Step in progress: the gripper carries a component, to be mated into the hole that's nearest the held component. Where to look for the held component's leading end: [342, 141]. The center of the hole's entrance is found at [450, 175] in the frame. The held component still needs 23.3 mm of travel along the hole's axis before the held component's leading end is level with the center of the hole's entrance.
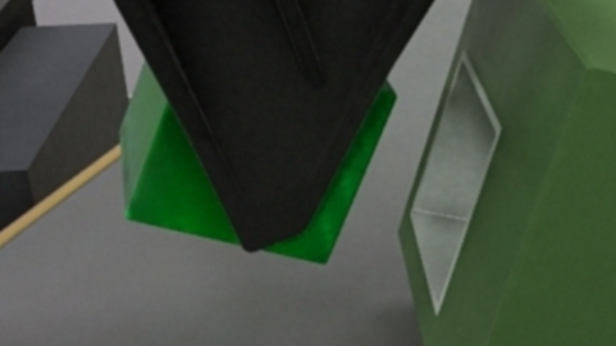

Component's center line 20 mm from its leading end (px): [248, 115]
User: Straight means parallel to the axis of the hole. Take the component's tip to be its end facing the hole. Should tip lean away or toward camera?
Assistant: toward
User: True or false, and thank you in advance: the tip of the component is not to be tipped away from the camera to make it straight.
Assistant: True
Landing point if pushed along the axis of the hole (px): [450, 164]
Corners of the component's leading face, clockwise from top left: [355, 27], [399, 96], [327, 266], [294, 178]
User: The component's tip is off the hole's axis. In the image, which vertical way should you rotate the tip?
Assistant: Up
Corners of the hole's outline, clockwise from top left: [462, 59], [496, 133], [438, 304], [413, 210]
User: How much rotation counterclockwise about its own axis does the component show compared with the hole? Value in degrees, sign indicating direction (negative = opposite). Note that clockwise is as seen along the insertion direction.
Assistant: +2
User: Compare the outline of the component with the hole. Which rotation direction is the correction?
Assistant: Clockwise
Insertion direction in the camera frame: [0.94, 0.21, 0.29]
